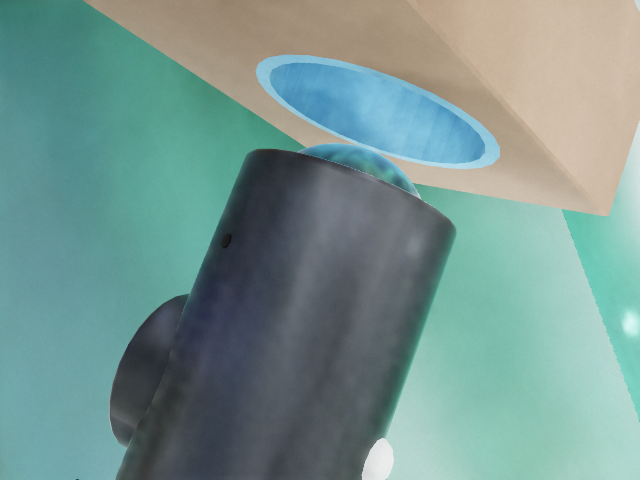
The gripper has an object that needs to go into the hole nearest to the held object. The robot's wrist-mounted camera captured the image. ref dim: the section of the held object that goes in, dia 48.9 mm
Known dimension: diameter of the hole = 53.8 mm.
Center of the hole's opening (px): (375, 118)
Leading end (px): (367, 152)
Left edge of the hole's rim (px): (269, 79)
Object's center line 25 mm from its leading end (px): (327, 257)
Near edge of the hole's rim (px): (388, 81)
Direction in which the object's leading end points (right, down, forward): [0.35, -0.93, 0.13]
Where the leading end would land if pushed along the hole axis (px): (384, 106)
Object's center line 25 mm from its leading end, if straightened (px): (328, 258)
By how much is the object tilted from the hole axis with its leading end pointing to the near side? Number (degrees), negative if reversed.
-2
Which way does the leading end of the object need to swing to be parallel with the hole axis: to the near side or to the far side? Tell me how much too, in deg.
2° to the near side
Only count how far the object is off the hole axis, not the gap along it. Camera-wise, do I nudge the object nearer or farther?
farther
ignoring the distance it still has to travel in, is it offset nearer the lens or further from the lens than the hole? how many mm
nearer the lens, 11.0 mm
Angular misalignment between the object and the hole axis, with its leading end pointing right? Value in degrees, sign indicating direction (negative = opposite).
+1
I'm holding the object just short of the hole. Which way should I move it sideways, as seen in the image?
Left.
